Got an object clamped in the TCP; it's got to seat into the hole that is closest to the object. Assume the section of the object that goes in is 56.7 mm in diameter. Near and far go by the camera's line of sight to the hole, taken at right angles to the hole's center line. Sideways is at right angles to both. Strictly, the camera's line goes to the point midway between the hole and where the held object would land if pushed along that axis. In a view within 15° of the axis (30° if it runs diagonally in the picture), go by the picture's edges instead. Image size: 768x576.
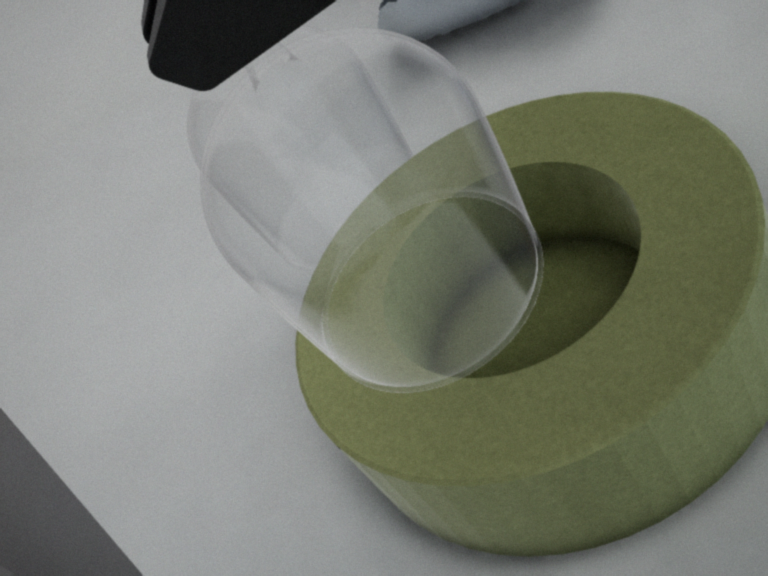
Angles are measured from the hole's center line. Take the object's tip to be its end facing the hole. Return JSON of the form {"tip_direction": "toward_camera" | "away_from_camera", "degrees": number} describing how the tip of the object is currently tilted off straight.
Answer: {"tip_direction": "away_from_camera", "degrees": 6}
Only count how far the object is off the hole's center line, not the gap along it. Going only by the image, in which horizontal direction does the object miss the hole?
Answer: Leftward
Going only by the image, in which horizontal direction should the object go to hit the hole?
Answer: Rightward
